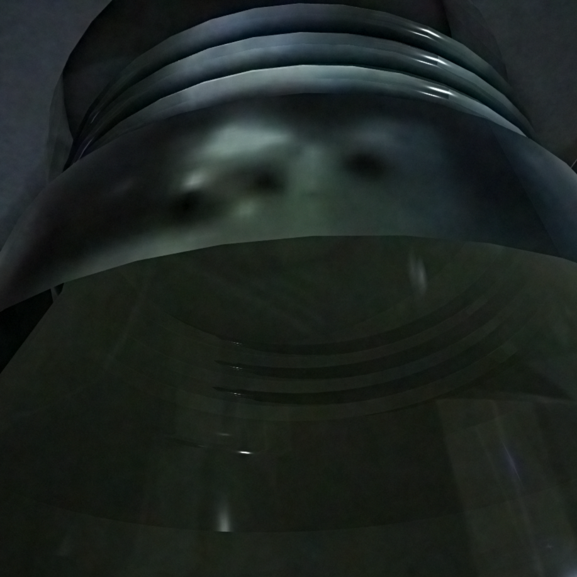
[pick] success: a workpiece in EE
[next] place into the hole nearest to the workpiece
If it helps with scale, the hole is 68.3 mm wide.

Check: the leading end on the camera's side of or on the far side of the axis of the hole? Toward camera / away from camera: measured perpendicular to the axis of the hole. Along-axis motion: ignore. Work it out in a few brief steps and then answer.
Leading end at [309, 236], hole at [296, 201]
Gap along the axis ≈ 9.1 mm
Pushed straight in, it lands at [297, 198]
Its miss has a component of 3.4 px towards the camera
Scale that way ≈ 5.37 px/mm
Offset = 3.4 / 5.37 = 0.6 mm
Answer: Camera's side

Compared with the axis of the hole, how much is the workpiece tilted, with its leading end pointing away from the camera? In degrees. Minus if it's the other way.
-5

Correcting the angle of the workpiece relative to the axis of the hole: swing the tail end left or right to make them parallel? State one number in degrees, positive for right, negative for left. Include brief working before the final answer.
Leading end at [309, 236]
30 mm back along its center line: [320, 441]
If it were straight, that would be at [367, 421]
The difference has a component of 52.1 px left
At about 9.43 px/mm, that's 52.1 / 9.43 = 5.5 mm
Its tail end leans asin(5.5 / 30) = 11° that way, so its leading end points right
Answer: 11
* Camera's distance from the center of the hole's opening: 8.0 cm
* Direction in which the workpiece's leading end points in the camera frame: [-0.05, -0.83, 0.55]
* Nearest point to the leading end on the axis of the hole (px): [308, 240]
